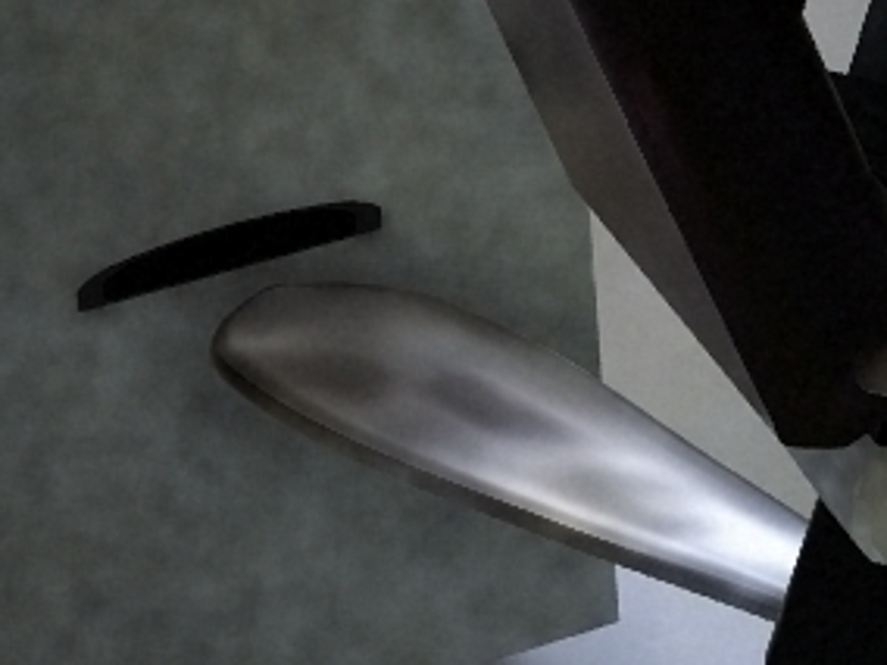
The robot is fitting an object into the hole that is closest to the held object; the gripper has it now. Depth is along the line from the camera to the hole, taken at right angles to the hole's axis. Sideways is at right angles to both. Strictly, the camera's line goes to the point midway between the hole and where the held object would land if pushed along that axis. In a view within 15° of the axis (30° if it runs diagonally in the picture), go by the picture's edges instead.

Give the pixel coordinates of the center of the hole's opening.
x=230, y=247
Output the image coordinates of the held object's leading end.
x=269, y=295
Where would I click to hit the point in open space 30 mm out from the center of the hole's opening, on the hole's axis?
x=432, y=358
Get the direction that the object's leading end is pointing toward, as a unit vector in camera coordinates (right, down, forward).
[-0.52, -0.26, 0.82]
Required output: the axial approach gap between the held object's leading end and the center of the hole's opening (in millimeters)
1.7
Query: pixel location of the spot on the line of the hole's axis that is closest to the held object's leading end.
x=240, y=253
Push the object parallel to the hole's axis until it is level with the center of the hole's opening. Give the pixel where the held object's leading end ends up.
x=259, y=289
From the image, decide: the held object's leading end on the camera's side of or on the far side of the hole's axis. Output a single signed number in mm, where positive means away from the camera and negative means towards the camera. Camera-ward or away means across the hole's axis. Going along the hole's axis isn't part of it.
+4.2
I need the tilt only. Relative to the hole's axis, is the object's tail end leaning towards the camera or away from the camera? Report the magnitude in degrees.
1° away
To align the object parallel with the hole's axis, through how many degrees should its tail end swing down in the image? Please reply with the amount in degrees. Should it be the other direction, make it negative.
-1
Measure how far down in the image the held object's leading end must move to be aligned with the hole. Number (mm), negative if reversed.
-1.8
